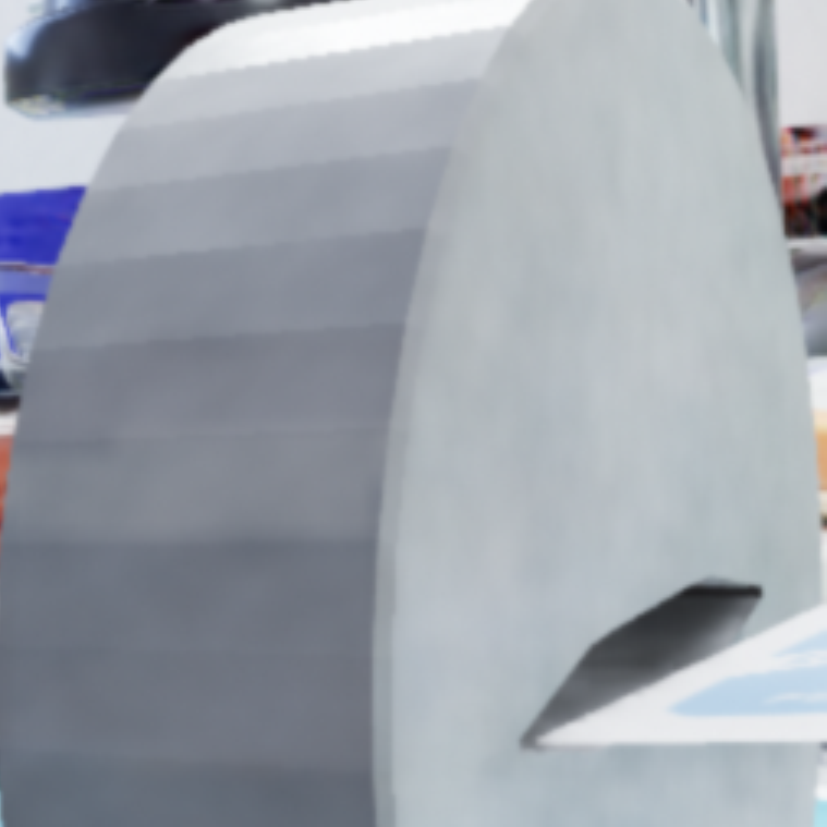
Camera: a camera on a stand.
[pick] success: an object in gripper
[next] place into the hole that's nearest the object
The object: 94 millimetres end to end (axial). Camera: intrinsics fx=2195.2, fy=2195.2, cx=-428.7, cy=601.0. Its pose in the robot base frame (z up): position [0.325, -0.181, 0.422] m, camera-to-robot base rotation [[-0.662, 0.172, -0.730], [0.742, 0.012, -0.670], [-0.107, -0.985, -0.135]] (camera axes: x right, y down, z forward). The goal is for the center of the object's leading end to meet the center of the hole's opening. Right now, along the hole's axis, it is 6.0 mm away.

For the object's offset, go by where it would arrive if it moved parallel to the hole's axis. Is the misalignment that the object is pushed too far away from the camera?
No

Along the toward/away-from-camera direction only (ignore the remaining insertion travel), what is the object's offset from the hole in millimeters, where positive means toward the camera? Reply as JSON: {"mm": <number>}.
{"mm": 10}

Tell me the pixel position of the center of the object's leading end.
[713, 657]

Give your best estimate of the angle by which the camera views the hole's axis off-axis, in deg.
74

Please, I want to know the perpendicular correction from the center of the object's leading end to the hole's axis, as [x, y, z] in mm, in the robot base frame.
[-10.2, 0.0, -2.3]

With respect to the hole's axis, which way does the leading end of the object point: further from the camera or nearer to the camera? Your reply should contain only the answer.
Further

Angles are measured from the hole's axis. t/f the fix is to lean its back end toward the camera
false

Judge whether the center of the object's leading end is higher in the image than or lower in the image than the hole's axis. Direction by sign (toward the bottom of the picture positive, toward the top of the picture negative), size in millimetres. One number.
0

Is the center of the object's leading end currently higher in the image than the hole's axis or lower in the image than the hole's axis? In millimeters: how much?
0 mm

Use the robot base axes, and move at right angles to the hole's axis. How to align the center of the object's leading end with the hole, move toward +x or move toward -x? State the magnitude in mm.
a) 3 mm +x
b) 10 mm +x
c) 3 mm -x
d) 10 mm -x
d

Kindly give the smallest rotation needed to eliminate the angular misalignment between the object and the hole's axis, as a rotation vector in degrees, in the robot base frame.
[-5, 0, 7]

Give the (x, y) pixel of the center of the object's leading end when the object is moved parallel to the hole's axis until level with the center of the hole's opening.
[603, 654]

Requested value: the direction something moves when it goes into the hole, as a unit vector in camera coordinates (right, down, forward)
[-0.74, -0.01, 0.67]

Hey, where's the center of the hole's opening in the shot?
[656, 659]

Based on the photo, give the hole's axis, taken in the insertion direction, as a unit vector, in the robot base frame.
[0.00, -1.00, 0.00]
